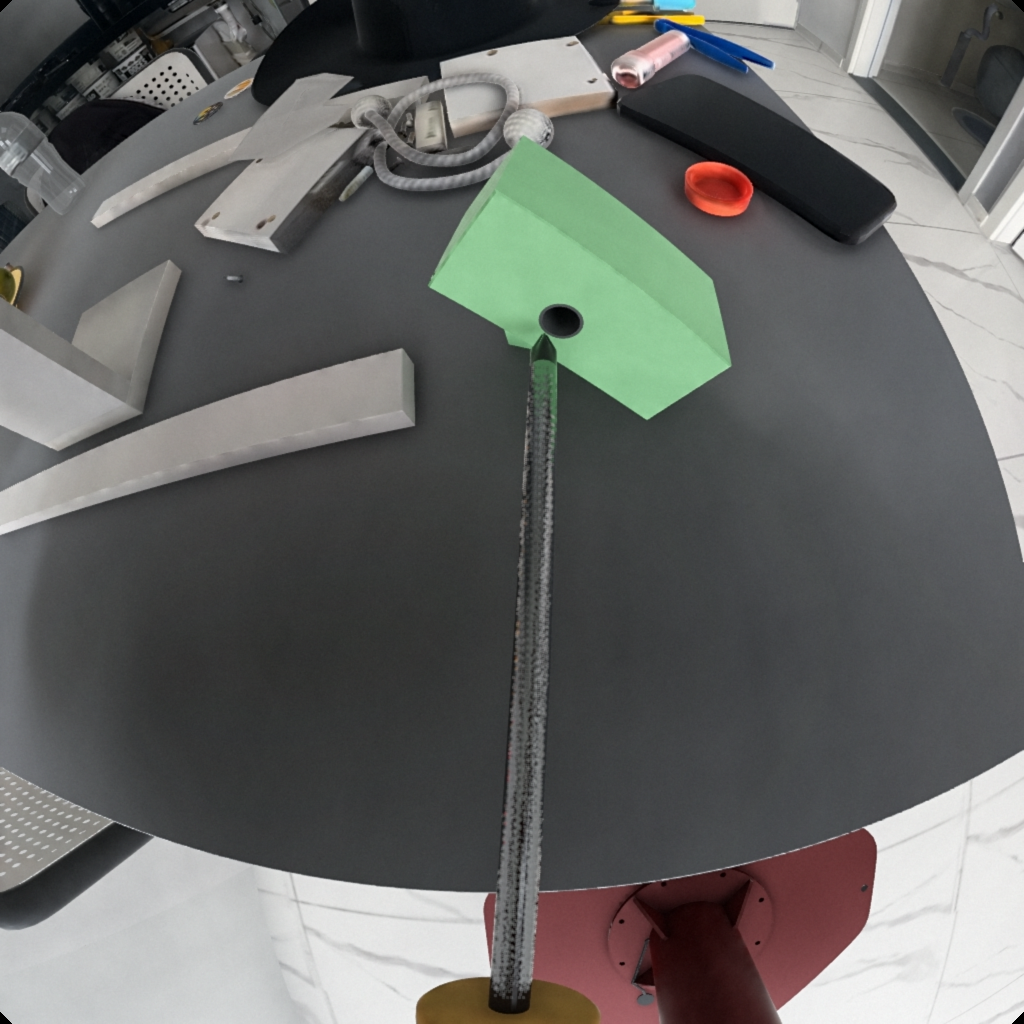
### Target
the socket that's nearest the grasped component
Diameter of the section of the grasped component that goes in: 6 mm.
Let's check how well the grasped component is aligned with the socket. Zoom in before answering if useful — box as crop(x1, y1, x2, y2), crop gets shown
crop(490, 280, 640, 430)
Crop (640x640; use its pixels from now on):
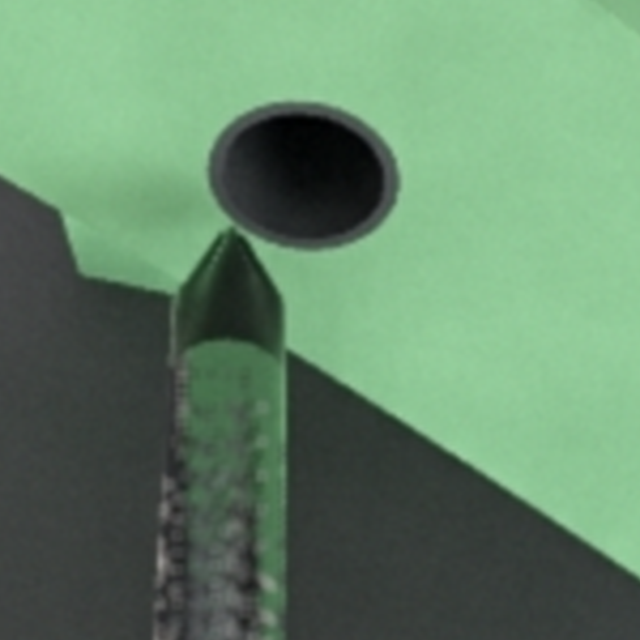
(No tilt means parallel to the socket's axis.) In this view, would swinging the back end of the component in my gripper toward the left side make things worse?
No
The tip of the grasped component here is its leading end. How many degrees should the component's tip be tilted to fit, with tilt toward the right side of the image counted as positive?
5°
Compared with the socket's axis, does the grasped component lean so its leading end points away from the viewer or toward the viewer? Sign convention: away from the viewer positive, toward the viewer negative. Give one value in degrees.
1
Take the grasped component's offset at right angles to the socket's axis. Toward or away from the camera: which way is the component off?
Away from the camera
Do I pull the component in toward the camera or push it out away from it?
Pull it in toward the camera, 3 mm.
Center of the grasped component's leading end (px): (231, 235)
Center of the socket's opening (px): (303, 177)
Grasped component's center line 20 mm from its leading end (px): (223, 494)
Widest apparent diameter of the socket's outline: 164 px
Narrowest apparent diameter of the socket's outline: 125 px
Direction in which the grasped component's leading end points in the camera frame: [0.06, -0.86, 0.50]
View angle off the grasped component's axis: 39°
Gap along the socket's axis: 3 mm
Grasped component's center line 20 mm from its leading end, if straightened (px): (184, 493)
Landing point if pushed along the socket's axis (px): (237, 205)
